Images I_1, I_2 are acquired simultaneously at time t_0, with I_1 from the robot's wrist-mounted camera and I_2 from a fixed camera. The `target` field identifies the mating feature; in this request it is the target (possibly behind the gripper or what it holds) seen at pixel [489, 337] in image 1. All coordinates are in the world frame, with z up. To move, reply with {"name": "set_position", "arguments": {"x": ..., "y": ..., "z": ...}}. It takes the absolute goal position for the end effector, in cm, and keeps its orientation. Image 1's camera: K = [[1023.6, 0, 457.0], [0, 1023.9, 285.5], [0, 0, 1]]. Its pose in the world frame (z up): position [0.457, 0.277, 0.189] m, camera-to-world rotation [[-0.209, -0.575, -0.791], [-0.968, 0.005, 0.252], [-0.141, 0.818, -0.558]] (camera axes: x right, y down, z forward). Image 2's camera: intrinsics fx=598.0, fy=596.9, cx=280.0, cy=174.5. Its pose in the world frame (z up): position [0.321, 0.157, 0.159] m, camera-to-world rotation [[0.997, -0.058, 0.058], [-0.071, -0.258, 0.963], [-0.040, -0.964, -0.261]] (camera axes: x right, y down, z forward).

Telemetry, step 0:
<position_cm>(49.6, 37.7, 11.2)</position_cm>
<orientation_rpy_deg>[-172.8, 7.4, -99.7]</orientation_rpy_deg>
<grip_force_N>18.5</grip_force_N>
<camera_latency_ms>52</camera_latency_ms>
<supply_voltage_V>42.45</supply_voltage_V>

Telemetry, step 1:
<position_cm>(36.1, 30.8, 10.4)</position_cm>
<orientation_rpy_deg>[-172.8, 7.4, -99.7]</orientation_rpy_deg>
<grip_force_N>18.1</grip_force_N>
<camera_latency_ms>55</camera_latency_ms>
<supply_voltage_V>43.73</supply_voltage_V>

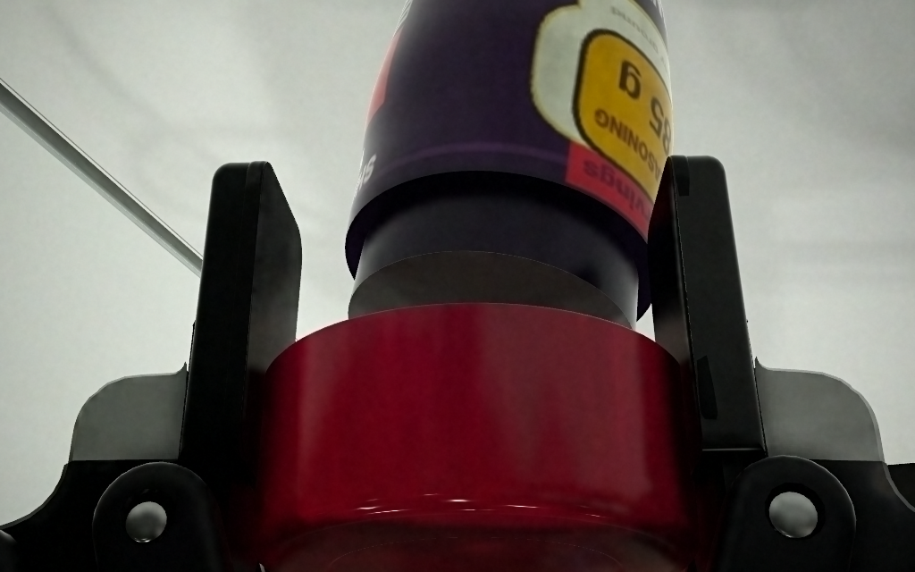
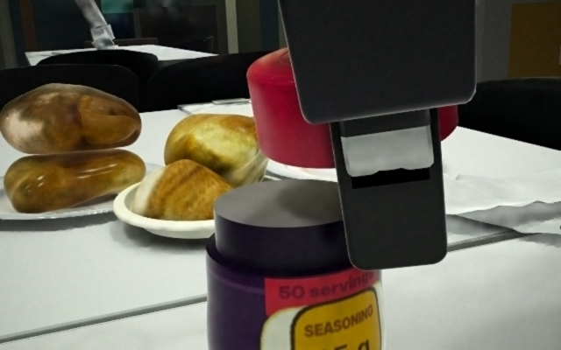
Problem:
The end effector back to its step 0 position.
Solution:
{"name": "set_position", "arguments": {"x": 49.6, "y": 37.7, "z": 11.2}}

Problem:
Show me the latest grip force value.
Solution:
18.1 N

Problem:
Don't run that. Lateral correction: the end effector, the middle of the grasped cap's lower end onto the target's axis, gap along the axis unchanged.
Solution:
{"name": "set_position", "arguments": {"x": 34.4, "y": 31.2, "z": 10.4}}
